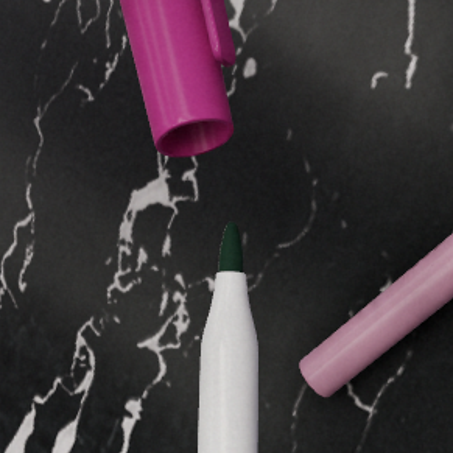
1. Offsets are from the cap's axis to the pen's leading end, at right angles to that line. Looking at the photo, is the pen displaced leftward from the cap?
No

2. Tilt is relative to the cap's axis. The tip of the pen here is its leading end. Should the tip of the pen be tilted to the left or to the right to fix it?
The tip should be tilted to the left.

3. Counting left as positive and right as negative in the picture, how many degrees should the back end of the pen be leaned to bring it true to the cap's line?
-15°

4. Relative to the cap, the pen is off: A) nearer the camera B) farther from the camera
B

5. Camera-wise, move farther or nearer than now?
Nearer

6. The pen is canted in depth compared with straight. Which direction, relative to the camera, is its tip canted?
Toward the camera

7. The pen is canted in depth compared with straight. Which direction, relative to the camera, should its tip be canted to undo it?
Away from the camera

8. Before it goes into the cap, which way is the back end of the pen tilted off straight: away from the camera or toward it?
The back end is tilted 7° away from the camera.
